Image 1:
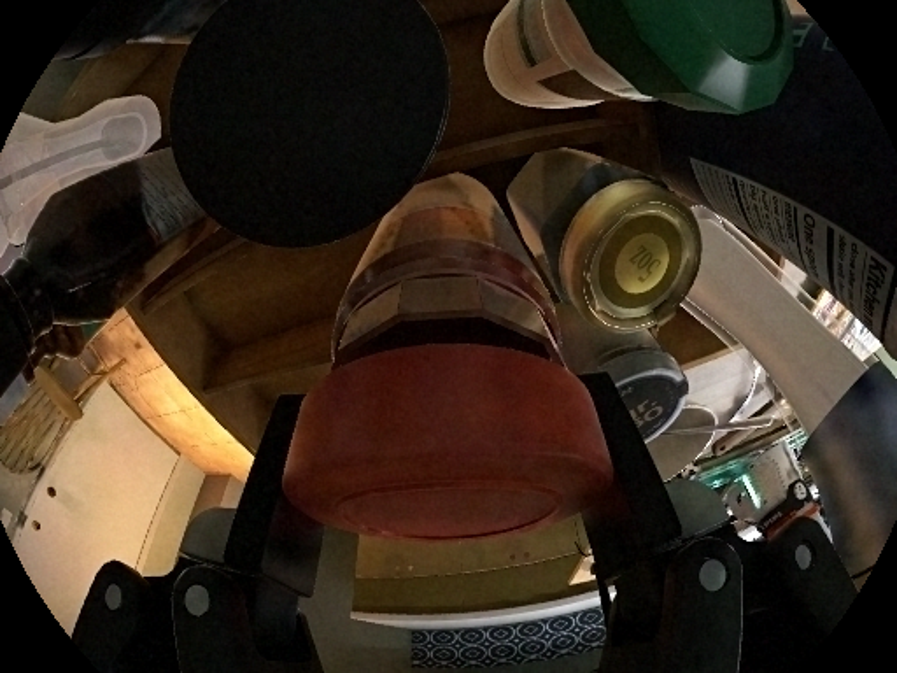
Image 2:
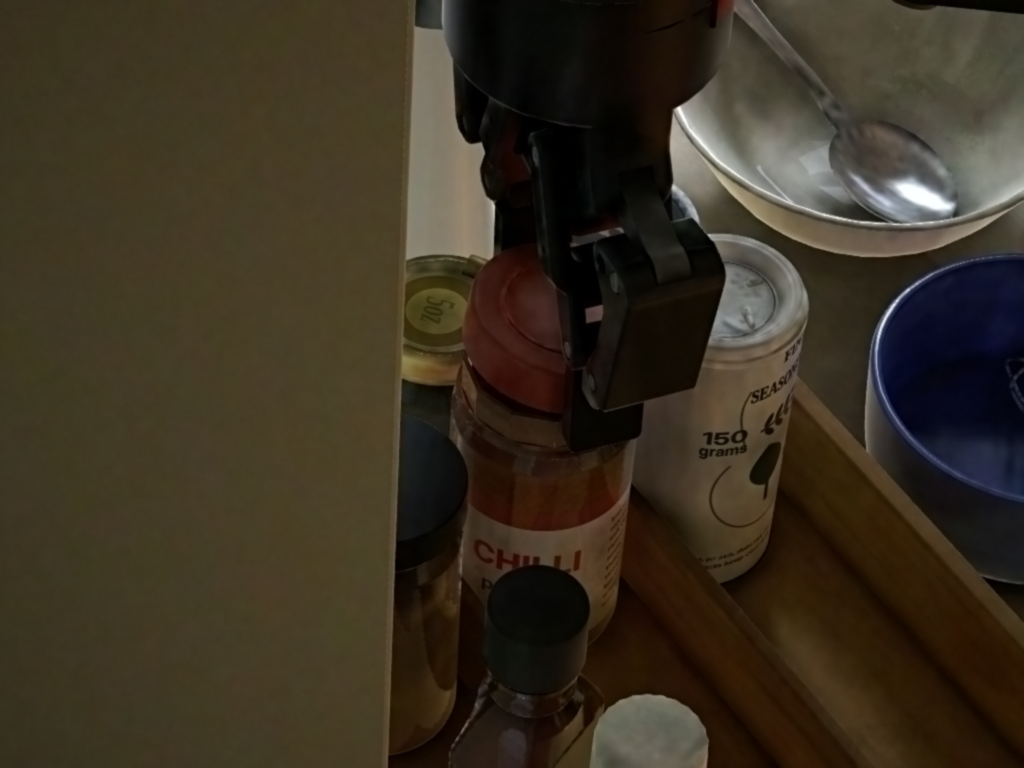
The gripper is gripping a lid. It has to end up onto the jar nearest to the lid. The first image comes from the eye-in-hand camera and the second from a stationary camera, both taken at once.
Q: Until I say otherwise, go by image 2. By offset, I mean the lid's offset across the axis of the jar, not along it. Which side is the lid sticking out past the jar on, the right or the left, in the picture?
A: right
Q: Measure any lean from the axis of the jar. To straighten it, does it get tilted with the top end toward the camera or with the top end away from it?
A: Top toward
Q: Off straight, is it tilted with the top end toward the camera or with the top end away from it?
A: Top away
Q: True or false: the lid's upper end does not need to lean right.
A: true
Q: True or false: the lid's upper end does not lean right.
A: false
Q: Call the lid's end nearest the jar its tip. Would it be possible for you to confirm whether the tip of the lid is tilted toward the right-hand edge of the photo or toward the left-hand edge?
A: It is tilted toward the left-hand edge.
